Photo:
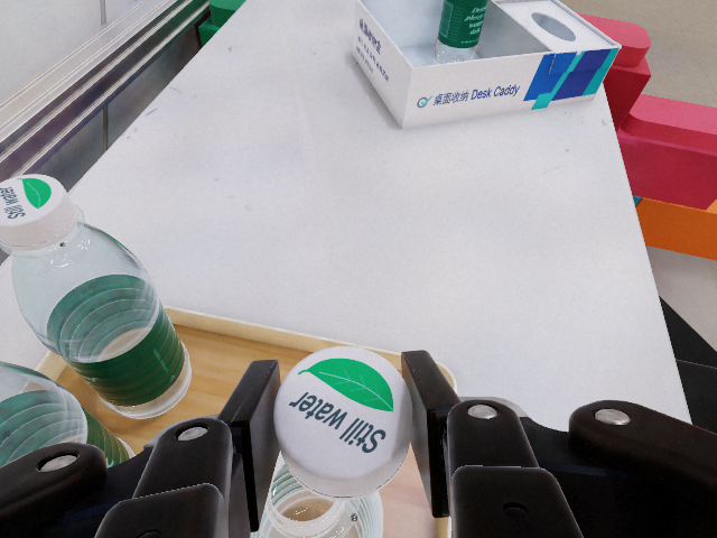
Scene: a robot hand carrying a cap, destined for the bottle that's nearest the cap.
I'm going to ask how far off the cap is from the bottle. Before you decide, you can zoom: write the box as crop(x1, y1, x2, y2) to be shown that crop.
crop(250, 288, 500, 538)
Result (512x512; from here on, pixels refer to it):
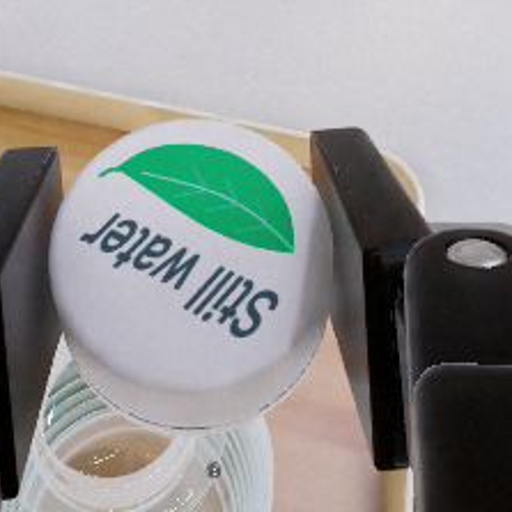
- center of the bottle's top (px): (111, 389)
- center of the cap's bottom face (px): (195, 290)
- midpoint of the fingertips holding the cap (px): (191, 216)
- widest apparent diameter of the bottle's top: 199 px
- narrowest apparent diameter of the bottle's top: 181 px
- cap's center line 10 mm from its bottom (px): (192, 258)
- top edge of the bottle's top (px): (117, 297)
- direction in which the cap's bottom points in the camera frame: [0.01, 0.65, 0.76]
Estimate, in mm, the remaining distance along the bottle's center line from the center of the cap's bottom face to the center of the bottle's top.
Hard to tell from nearly end-on: probably 13 to 28 mm. A side view would settle it.
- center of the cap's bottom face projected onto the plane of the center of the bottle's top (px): (187, 348)
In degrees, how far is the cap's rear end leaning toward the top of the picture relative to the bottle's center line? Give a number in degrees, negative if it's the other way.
2
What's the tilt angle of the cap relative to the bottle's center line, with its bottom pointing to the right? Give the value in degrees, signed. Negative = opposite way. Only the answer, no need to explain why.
4
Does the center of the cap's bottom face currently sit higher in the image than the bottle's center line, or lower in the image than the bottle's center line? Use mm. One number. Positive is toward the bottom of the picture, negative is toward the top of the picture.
-5.8
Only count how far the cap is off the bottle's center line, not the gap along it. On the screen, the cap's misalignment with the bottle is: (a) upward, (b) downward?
(a) upward
